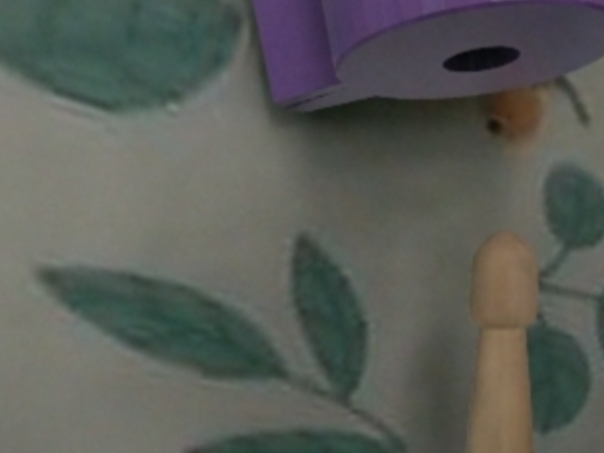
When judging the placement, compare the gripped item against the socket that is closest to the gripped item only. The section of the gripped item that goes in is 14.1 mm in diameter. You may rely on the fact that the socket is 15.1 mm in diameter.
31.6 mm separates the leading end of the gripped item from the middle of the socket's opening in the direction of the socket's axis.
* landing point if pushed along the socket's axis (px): (480, 52)
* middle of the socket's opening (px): (481, 59)
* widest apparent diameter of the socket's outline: 78 px
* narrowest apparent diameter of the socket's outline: 23 px
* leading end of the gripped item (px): (504, 230)
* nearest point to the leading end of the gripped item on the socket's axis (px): (504, 231)
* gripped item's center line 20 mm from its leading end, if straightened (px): (517, 332)
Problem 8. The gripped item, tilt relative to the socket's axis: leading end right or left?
right
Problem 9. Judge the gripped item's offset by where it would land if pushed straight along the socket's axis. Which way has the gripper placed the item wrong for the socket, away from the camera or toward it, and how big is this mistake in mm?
Toward the camera, 4.8 mm.
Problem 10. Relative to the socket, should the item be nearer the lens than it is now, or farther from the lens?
Farther
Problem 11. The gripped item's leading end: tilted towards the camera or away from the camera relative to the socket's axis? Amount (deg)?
0 degrees
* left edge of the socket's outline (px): (442, 66)
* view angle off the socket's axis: 76 degrees
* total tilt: 8 degrees
